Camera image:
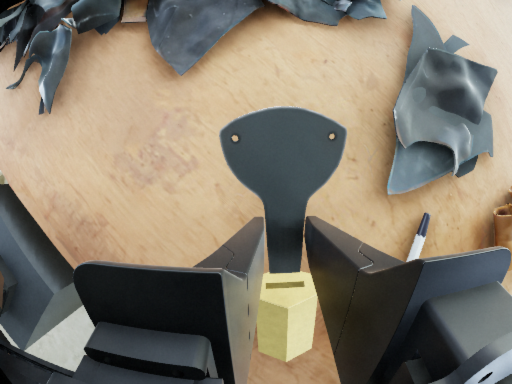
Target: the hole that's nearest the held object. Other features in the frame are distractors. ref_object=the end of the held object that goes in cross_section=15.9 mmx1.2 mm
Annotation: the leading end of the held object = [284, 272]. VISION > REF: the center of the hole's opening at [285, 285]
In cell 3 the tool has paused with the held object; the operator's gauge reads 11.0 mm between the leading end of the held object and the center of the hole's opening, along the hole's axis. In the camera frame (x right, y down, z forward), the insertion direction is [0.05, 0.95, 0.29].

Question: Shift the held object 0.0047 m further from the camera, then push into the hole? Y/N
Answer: No. Tilt the held object's tail end 3.1° further from the camera, pivoting on its leading end. Then make that move, and guide it straight in.
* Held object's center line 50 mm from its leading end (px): [284, 167]
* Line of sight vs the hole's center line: 52.7°
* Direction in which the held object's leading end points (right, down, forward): [0.05, 0.94, 0.35]
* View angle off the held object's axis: 52.3°
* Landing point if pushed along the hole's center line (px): [284, 290]
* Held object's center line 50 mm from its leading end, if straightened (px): [283, 165]
